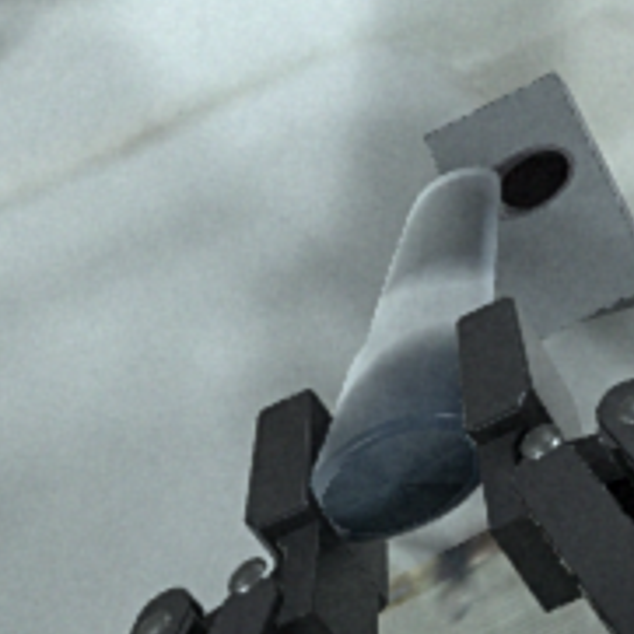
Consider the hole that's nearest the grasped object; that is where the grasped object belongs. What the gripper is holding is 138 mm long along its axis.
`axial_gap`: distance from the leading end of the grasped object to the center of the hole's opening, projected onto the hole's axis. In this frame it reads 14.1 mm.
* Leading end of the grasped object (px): (456, 196)
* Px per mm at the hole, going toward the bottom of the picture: 4.5

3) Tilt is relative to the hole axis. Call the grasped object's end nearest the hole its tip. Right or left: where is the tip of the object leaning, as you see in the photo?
left
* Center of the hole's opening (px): (525, 182)
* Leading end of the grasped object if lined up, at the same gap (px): (519, 183)

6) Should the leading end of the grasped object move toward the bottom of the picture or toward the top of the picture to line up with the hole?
Up

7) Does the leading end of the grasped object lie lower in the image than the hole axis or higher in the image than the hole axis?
Lower
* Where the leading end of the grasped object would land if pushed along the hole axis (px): (465, 194)
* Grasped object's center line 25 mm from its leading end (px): (450, 226)

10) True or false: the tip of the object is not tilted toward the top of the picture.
False

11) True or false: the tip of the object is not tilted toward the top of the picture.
False
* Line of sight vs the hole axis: 5°
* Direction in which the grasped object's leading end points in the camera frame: [-0.03, -0.16, 0.99]
